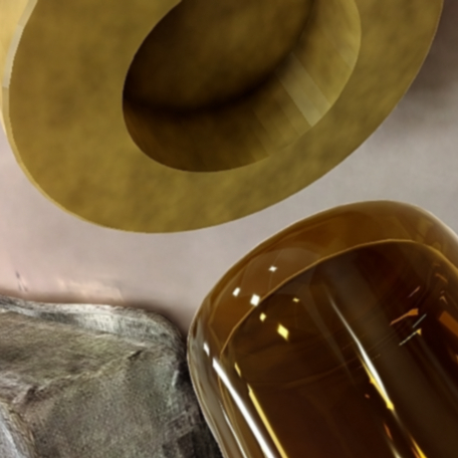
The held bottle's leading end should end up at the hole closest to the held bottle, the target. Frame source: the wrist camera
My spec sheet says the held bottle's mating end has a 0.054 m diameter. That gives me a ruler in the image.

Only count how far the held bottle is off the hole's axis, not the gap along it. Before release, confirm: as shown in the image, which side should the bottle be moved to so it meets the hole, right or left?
Right

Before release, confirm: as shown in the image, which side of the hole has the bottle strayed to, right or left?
Left

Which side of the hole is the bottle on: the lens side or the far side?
the far side

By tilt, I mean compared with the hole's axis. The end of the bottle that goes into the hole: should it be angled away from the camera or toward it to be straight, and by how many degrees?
Toward the camera, 5°

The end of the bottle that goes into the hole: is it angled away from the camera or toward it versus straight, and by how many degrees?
Away from the camera, 5°

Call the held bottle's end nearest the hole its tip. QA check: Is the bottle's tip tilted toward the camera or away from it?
The tip is tilted 5° away from the camera.
